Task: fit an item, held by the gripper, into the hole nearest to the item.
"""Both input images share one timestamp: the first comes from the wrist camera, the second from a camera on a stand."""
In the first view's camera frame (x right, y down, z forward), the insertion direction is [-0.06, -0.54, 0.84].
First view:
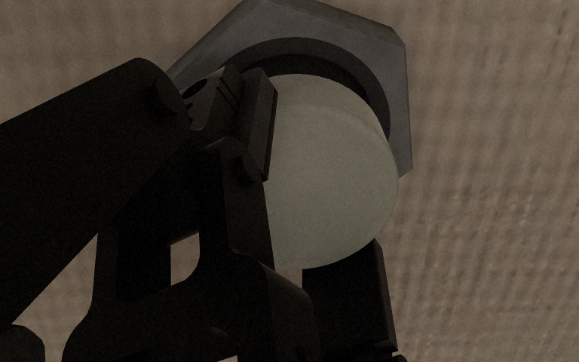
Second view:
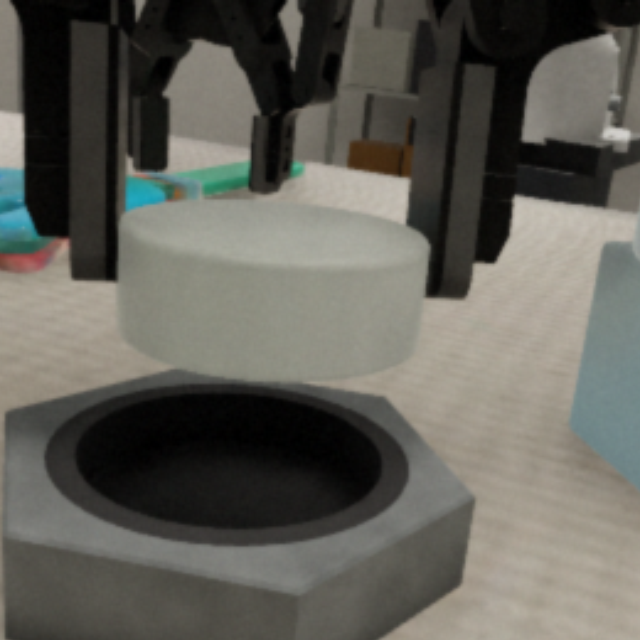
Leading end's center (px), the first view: (293, 158)
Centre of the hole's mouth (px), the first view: (292, 134)
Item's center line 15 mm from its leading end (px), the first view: (297, 190)
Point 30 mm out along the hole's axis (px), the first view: (299, 187)
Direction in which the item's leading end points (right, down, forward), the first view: [-0.05, -0.57, 0.82]
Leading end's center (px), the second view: (270, 331)
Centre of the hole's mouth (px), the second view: (233, 450)
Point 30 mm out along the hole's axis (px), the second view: (244, 289)
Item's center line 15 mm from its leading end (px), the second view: (275, 244)
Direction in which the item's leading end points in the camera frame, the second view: [-0.09, 0.95, 0.31]
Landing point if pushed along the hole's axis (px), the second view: (261, 455)
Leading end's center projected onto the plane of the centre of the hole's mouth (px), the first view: (288, 121)
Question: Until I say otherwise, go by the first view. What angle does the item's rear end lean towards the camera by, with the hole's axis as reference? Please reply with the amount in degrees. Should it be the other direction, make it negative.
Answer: -1
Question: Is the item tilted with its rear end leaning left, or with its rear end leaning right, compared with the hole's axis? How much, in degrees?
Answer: Left, 1 degree
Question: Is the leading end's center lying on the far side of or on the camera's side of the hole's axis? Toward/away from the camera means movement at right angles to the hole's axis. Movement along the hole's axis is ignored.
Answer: Camera's side
